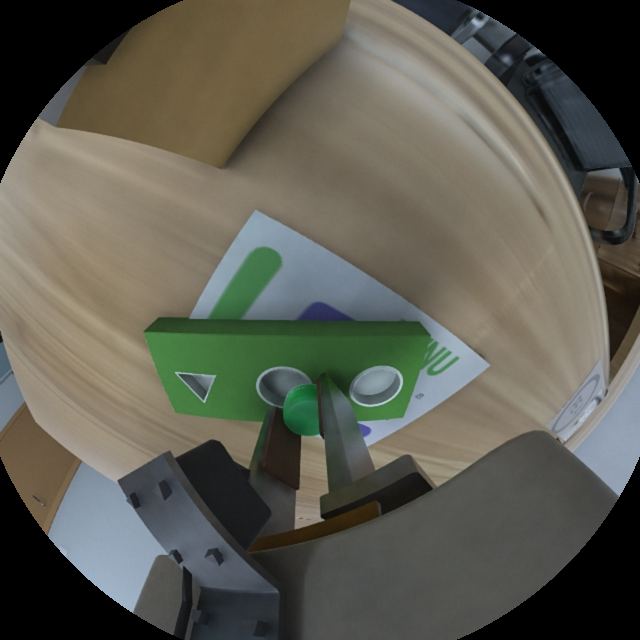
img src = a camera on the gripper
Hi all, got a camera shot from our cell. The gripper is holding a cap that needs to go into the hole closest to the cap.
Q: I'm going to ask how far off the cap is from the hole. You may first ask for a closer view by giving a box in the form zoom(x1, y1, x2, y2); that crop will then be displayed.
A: zoom(230, 320, 400, 490)
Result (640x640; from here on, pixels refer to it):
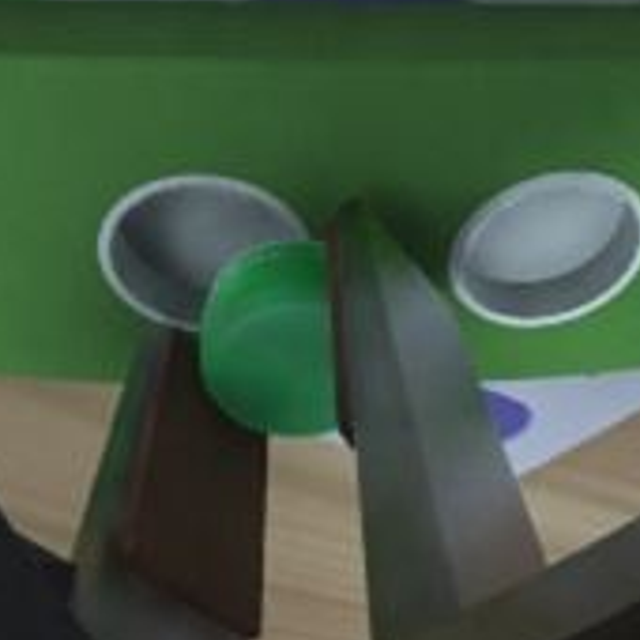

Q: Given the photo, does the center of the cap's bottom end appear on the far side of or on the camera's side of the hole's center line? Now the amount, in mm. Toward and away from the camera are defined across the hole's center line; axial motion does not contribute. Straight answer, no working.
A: Far side, 8.0 mm

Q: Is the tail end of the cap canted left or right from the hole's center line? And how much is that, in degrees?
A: Left, 0.2°

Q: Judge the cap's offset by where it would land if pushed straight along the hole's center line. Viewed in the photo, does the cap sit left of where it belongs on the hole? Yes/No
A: No

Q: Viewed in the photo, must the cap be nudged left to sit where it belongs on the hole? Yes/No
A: Yes

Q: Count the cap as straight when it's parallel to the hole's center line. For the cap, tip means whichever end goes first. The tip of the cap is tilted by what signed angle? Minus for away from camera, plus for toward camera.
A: -10.1°

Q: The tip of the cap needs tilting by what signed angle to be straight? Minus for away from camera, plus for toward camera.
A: +10.1°
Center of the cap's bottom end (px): (296, 314)
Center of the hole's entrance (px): (205, 260)
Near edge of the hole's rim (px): (205, 185)
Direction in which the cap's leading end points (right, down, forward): [-0.06, -0.28, 0.96]
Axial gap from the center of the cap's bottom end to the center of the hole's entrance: 3.4 mm
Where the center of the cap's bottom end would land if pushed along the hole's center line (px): (296, 299)
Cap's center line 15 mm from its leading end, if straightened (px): (298, 384)
